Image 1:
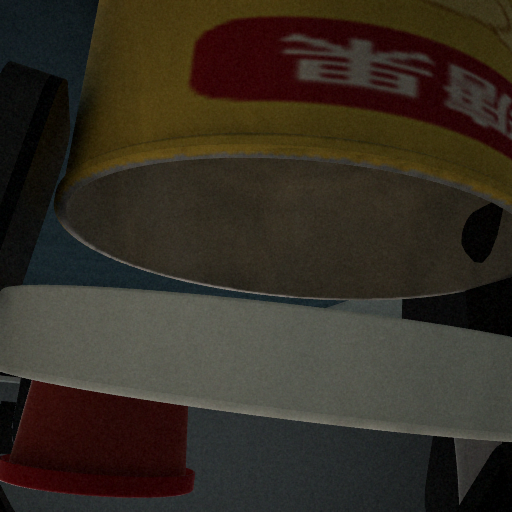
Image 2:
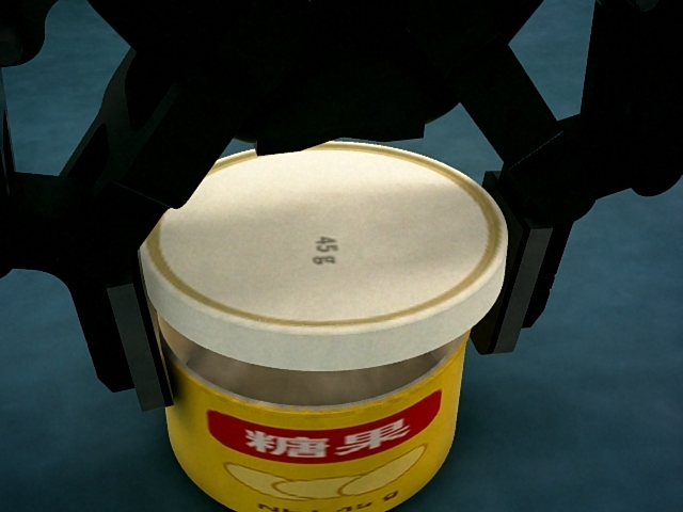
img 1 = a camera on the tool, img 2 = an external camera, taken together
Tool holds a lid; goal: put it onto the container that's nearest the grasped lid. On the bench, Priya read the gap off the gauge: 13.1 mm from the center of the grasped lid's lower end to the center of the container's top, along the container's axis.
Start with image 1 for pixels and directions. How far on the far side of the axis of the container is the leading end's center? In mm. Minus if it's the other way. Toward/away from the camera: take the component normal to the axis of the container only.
-4.8
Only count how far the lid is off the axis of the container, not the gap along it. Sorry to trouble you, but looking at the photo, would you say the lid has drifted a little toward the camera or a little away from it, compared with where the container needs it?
toward
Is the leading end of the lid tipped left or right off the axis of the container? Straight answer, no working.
Right
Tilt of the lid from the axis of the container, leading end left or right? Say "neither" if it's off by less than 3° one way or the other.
neither
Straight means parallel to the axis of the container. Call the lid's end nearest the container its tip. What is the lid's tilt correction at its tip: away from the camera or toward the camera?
The tip needs 5° away from the camera.
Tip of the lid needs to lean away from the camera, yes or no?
Yes
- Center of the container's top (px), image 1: [292, 253]
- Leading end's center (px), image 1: [283, 331]
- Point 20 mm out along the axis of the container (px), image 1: [281, 383]
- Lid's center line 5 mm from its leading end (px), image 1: [279, 367]
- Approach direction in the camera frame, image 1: [0.10, -0.96, 0.26]
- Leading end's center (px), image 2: [324, 257]
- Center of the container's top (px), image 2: [311, 293]
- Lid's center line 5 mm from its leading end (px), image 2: [324, 237]
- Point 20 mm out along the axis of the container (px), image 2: [311, 220]
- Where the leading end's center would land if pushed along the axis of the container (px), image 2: [324, 304]
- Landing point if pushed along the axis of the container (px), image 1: [290, 244]
